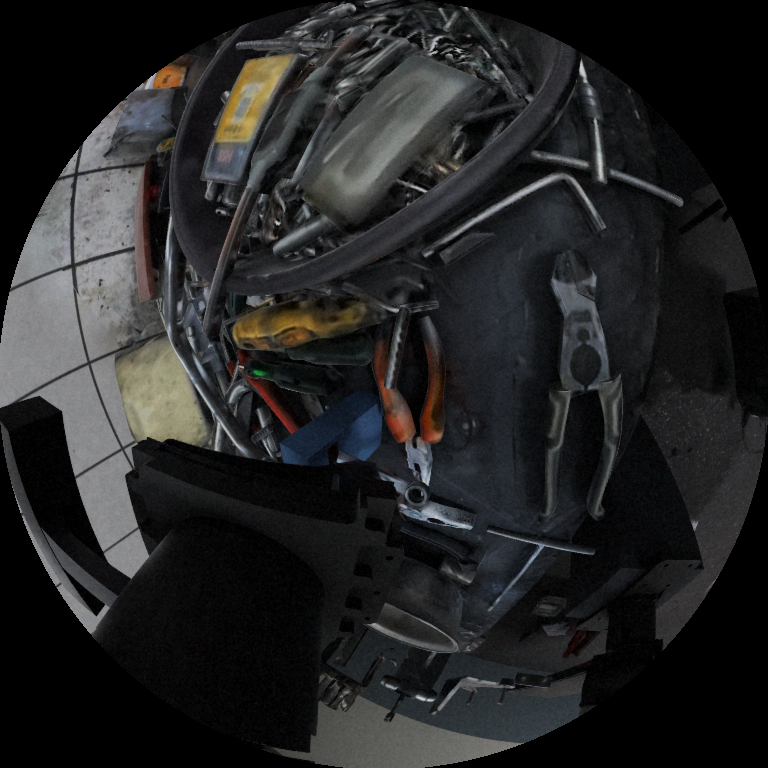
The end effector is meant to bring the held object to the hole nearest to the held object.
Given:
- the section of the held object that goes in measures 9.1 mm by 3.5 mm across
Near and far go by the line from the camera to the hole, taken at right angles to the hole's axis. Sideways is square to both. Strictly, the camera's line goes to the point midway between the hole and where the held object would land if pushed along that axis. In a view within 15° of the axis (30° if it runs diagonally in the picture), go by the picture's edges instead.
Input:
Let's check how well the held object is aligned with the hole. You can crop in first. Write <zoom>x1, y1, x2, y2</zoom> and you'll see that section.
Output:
<zoom>280, 380, 380, 480</zoom>
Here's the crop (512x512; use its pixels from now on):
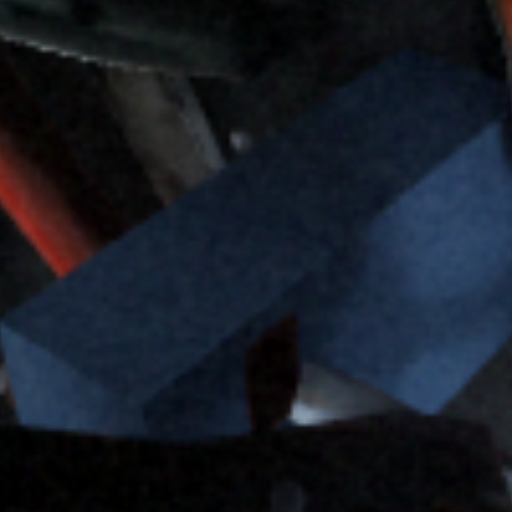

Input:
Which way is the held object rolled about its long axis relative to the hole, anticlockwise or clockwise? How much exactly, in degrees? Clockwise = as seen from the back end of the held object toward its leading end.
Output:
Can't tell exactly from this view: probably between 41.0 degrees clockwise and 6.0 degrees clockwise. A closer look or another angle would help.

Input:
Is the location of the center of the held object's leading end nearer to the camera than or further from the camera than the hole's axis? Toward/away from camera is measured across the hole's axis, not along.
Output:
further

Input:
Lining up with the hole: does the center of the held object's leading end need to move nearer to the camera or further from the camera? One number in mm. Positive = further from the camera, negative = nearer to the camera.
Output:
-4.6

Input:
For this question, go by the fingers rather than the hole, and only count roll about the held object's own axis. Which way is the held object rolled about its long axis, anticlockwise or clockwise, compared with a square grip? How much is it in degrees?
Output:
Hard to tell from this view: probably between 7.0 degrees clockwise and 28.0 degrees anticlockwise. A closer look or another angle would help.

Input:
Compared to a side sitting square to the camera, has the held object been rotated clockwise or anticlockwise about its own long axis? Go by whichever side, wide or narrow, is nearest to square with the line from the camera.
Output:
anticlockwise

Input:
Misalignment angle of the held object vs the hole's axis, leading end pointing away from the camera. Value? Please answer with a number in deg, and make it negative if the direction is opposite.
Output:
-5.1

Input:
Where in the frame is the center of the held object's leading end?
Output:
(303, 388)

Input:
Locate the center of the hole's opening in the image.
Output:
(273, 379)

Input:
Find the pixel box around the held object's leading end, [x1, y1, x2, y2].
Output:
[289, 355, 318, 420]

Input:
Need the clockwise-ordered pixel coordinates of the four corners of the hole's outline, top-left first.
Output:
(246, 355), (292, 317), (297, 401), (254, 440)

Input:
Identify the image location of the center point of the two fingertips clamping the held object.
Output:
(430, 463)

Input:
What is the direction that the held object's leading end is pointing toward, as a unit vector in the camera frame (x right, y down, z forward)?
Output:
[-0.88, -0.33, 0.35]

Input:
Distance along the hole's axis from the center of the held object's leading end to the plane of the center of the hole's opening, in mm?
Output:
2.1 mm

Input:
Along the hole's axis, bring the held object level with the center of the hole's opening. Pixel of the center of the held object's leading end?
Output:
(291, 382)
